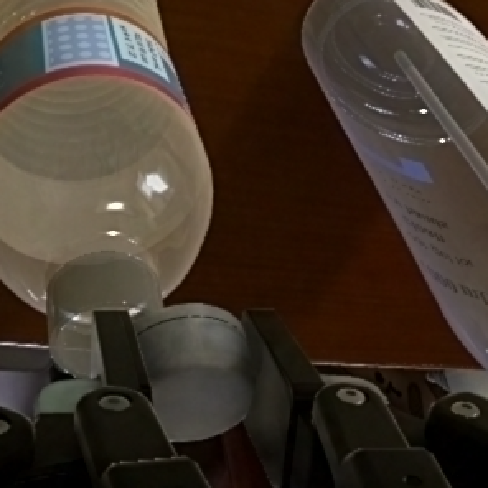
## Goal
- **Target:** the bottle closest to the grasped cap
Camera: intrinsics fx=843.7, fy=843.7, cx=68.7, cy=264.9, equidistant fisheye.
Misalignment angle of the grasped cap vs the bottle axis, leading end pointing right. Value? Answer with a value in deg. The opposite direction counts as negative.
0
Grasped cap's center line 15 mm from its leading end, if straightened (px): [192, 404]
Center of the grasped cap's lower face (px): [181, 347]
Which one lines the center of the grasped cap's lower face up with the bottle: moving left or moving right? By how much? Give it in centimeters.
Left, 1.48 cm
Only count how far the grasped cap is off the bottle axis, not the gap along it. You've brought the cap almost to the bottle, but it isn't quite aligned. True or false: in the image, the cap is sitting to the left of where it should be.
False
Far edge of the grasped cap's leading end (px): [185, 386]
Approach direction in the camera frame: [-0.06, -0.68, 0.74]
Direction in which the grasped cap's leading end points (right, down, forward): [-0.06, -0.68, 0.73]
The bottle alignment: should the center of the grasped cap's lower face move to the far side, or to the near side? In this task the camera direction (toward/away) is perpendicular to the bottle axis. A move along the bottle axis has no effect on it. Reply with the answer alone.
Far side
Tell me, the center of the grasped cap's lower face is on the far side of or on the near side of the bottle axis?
Near side
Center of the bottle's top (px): [109, 343]
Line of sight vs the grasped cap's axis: 50 degrees
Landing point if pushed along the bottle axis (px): [175, 317]
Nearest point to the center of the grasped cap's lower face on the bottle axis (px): [112, 373]
